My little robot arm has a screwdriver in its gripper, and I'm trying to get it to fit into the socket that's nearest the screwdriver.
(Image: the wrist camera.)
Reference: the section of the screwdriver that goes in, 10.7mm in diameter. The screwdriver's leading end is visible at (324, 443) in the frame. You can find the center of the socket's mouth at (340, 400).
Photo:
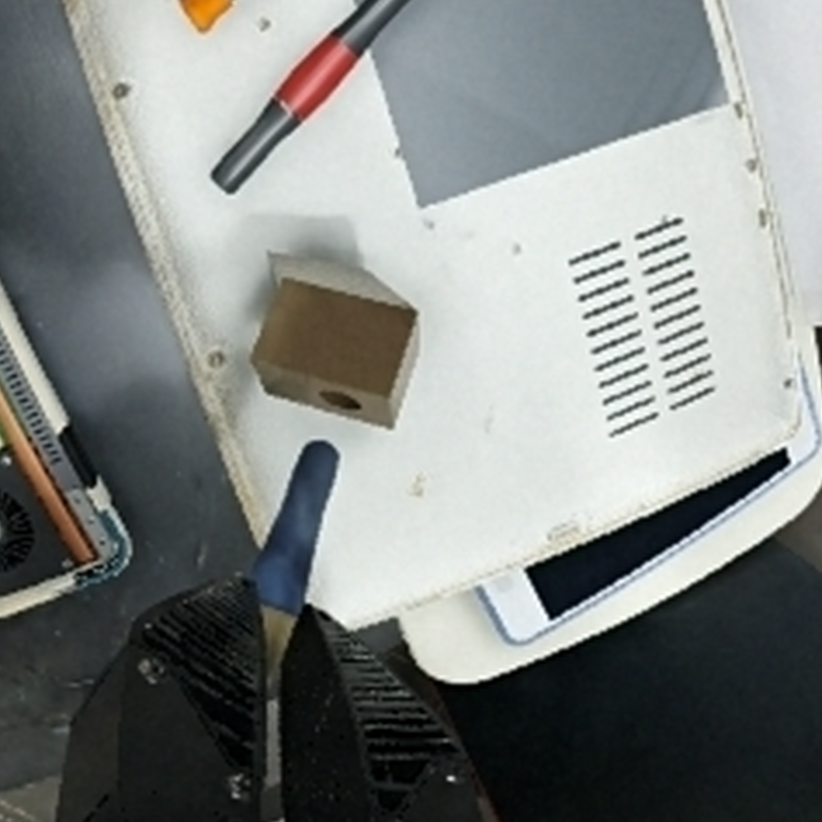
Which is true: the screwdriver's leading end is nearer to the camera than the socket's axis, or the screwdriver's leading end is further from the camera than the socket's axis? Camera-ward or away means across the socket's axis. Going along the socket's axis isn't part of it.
nearer
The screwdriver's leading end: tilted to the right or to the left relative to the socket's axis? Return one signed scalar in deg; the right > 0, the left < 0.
-2
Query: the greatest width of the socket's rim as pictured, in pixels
44
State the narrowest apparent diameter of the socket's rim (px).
14
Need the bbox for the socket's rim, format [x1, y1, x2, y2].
[319, 390, 361, 410]
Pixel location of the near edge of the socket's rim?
(342, 393)
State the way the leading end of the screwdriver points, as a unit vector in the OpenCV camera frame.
[0.29, -0.76, 0.59]
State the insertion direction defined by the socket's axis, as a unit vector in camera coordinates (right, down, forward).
[0.33, -0.80, 0.50]
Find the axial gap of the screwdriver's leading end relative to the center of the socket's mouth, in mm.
16.3
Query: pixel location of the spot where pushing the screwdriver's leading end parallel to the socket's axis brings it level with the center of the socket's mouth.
(345, 384)
